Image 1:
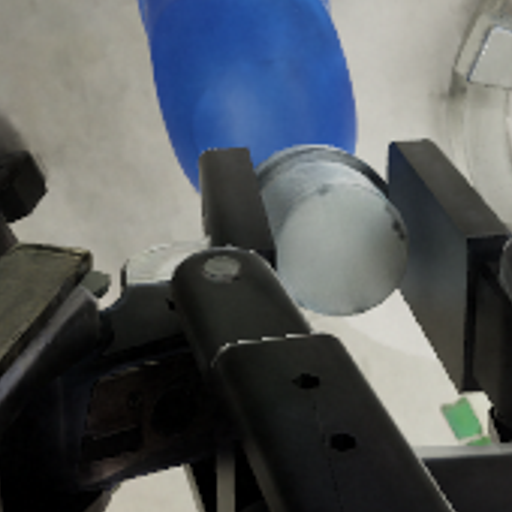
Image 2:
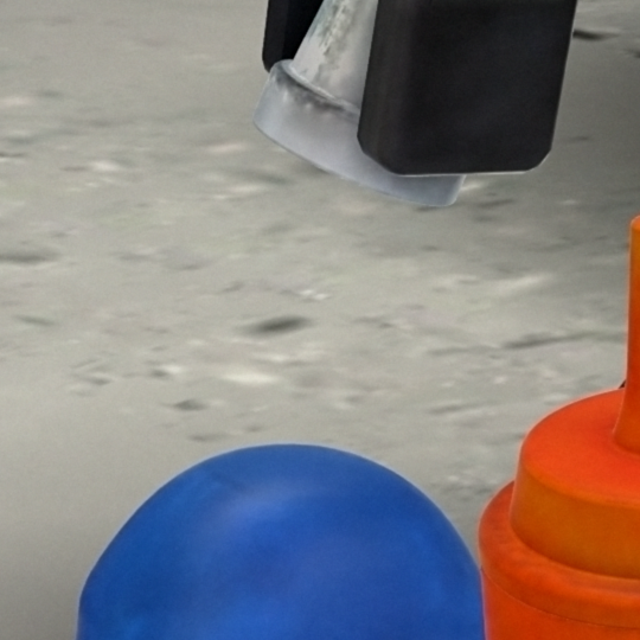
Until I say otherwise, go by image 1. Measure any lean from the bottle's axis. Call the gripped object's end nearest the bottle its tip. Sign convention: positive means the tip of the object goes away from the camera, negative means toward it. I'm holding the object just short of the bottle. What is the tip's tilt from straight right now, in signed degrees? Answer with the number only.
19
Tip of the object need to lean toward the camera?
Yes
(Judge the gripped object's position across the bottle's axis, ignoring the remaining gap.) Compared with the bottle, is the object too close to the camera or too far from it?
Too close
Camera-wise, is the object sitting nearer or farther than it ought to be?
nearer
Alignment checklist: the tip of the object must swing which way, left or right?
right
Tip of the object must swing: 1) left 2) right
2
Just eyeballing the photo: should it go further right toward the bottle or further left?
It should go further left.
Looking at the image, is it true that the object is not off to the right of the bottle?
No
